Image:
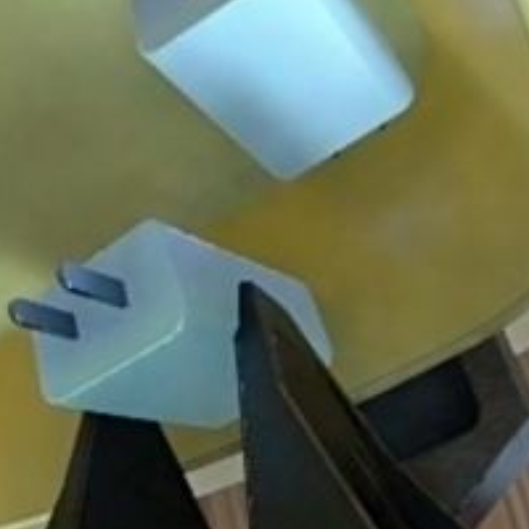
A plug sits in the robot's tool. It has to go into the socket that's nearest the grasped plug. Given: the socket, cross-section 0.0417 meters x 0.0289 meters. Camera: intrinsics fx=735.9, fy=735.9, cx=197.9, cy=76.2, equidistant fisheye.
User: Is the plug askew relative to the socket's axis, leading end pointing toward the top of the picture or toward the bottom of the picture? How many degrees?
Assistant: 8 degrees up

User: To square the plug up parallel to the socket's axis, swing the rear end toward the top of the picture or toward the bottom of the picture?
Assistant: up

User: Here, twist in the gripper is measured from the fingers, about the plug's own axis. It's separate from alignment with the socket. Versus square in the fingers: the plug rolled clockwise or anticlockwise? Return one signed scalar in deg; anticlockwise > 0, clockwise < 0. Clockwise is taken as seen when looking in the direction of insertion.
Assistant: 0

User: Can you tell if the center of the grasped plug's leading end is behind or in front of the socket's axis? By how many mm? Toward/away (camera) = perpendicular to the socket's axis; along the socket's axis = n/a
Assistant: 15.4 mm behind

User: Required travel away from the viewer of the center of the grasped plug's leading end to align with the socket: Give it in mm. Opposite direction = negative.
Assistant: -15.4
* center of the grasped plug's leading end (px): [255, 356]
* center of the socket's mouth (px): [394, 409]
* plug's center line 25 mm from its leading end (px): [182, 337]
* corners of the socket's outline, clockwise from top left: [311, 394], [446, 326], [487, 423], [339, 489]
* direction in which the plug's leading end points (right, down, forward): [0.62, 0.42, 0.66]
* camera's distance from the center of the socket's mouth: 19.7 cm
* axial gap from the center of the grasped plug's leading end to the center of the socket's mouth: 44.9 mm
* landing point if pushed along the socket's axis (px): [341, 399]
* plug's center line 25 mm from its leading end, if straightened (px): [188, 321]
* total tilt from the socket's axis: 8 degrees
